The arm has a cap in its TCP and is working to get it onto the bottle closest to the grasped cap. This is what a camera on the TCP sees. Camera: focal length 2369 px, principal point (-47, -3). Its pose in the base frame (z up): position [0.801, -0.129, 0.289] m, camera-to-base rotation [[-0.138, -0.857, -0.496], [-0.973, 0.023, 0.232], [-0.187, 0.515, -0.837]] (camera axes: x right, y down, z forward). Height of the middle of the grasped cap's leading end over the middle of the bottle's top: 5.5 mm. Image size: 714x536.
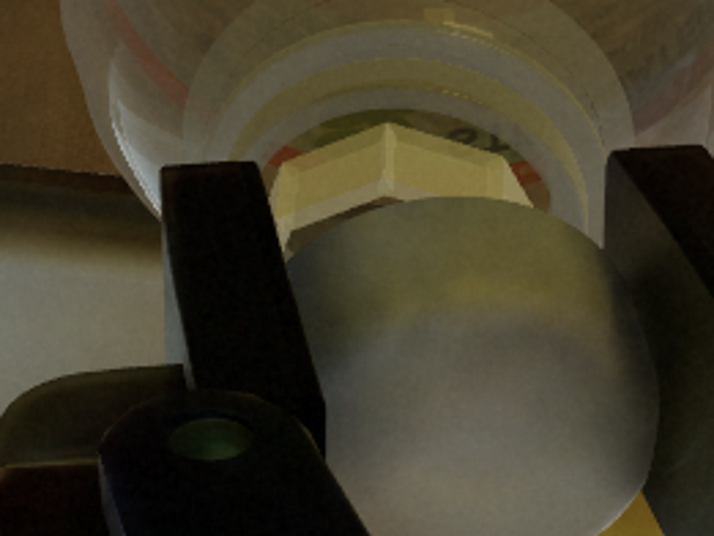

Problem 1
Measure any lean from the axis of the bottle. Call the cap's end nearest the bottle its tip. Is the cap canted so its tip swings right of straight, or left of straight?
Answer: Left
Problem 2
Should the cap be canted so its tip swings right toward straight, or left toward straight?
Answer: Right
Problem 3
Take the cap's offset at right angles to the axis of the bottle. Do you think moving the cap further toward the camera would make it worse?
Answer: Yes
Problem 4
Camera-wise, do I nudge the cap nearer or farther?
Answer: farther
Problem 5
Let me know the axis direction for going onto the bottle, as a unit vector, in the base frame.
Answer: [0.00, 0.00, -1.00]
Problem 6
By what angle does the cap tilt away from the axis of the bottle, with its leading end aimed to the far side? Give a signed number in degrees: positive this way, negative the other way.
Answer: -2
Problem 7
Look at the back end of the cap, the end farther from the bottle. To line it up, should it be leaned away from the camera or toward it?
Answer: Toward it
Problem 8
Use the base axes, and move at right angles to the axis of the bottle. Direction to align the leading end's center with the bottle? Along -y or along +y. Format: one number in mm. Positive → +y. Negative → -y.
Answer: 2.9
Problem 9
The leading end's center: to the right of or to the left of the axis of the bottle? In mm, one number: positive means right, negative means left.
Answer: 2.9
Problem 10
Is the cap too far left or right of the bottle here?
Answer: right
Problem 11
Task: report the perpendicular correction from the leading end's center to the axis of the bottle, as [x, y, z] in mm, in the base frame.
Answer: [-0.4, 2.9, 0.0]
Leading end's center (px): (435, 349)
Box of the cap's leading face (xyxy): [238, 193, 634, 491]
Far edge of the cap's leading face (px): (428, 492)
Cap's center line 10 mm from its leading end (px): (460, 446)
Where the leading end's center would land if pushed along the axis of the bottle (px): (437, 301)
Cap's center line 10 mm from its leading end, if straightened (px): (433, 443)
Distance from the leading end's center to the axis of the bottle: 2.9 mm
